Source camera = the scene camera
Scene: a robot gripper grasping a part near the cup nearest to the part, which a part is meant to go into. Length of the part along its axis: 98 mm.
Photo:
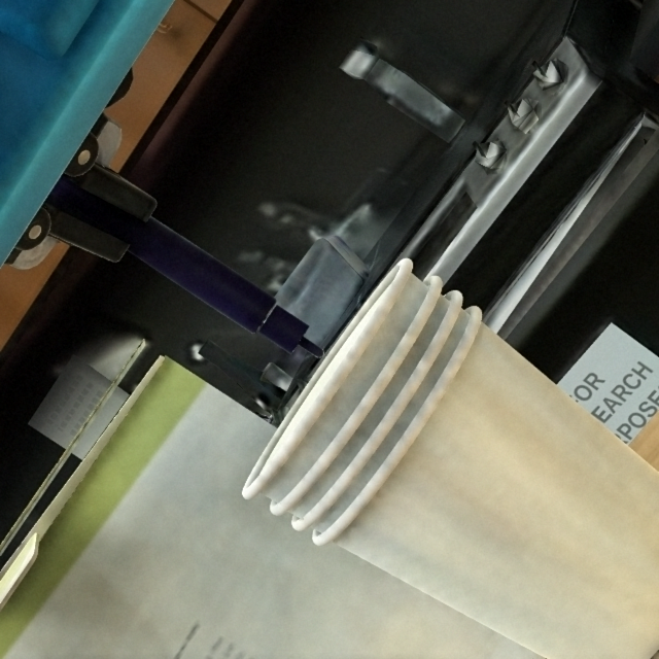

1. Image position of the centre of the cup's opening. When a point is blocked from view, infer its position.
(324, 375)
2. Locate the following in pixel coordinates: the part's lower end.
(323, 355)
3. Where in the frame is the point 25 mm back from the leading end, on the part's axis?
(247, 304)
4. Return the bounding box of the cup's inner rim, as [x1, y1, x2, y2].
[247, 265, 400, 486]
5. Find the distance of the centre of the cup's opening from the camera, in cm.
53.1 cm
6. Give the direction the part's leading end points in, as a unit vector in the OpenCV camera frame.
[0.83, 0.55, 0.00]
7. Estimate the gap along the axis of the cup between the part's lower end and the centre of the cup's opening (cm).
0.33
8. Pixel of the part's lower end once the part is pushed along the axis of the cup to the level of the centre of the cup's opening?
(333, 362)
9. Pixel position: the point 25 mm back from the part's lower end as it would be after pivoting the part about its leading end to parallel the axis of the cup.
(247, 303)
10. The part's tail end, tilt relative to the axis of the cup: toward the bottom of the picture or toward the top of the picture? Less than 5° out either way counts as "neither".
neither
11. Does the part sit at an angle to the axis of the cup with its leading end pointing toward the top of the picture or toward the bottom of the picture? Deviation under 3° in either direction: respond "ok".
ok
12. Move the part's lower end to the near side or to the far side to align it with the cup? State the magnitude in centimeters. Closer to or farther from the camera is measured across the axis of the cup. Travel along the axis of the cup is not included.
Hard to tell from this view: probably between 1.40 cm to the near side and 0.40 cm to the far side. A closer look or another angle would help.
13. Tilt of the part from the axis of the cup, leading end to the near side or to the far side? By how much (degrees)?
3.5° to the near side
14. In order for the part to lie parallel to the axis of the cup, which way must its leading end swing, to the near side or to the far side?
far side
